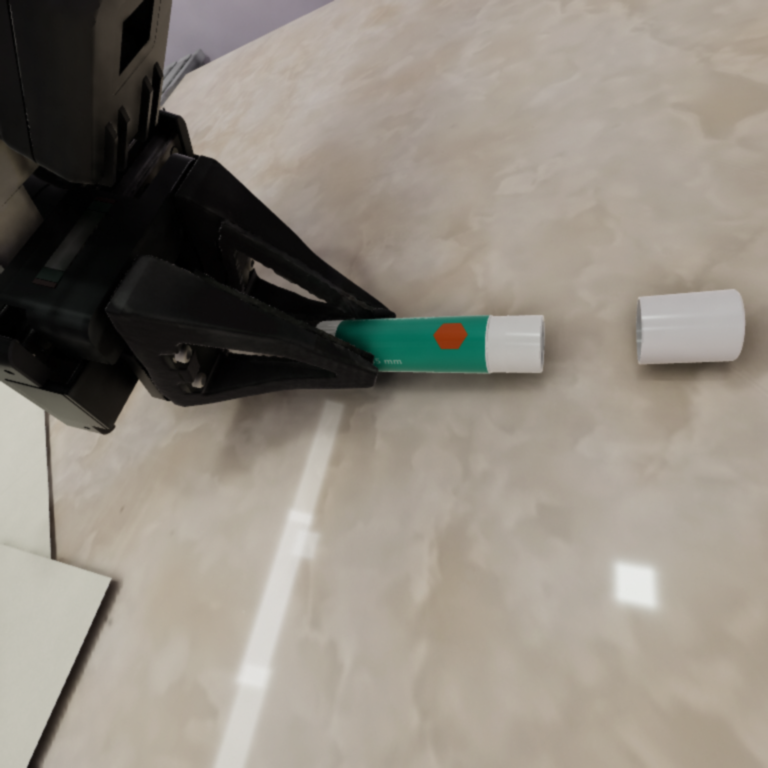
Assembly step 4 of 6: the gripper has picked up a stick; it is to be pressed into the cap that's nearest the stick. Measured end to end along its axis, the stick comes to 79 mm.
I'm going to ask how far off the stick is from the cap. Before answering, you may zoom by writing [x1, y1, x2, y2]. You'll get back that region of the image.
[330, 200, 680, 550]
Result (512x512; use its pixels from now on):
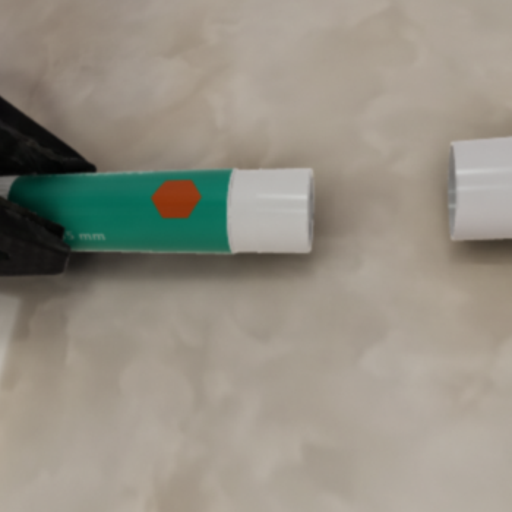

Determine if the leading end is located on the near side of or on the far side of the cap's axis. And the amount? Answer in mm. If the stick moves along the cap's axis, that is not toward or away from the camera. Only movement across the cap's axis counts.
Hard to tell from this view: probably between 16 mm to the near side and 1 mm to the near side. I'd look again from closer, or from another side.

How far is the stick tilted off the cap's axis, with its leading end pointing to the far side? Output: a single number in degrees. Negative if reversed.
3.1

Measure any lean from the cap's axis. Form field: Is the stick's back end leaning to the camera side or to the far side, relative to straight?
The back end leans 3.1° to the camera side.

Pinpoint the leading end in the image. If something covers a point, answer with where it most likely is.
(311, 210)

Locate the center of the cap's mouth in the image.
(451, 191)

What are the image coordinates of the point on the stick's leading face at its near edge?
(308, 211)

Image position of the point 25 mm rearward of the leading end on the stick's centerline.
(194, 211)

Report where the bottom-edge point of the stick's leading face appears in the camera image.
(310, 252)

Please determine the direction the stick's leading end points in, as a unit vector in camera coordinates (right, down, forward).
[0.92, 0.03, -0.40]

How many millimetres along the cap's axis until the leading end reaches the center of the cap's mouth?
26 mm

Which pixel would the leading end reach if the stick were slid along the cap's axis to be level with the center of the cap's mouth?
(453, 203)
